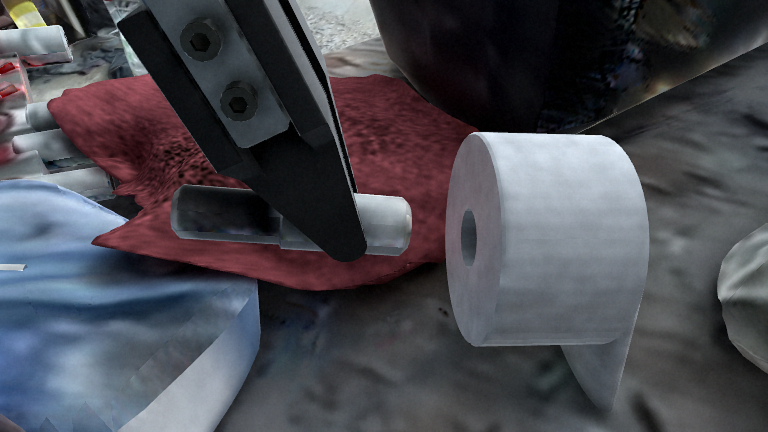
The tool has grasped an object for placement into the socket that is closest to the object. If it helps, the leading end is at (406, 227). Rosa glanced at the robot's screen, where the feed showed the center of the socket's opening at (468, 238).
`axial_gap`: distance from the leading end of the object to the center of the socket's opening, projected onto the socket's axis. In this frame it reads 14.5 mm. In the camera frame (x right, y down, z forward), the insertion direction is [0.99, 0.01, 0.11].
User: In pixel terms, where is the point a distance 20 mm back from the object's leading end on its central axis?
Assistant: (315, 220)
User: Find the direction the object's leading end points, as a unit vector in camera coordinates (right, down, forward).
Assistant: [0.98, 0.07, 0.16]
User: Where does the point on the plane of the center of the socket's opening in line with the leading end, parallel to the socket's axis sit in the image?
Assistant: (471, 227)
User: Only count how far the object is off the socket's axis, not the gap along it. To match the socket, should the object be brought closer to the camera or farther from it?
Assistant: Farther
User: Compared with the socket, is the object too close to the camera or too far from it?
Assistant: Too close
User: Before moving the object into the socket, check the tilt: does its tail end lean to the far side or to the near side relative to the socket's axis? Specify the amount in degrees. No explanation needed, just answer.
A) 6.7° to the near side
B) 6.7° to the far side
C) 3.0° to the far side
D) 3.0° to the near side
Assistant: D
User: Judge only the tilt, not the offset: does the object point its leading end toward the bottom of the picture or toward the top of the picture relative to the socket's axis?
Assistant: Down
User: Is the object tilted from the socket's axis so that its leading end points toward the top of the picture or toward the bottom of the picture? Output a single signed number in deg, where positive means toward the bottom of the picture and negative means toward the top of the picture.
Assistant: 3.5
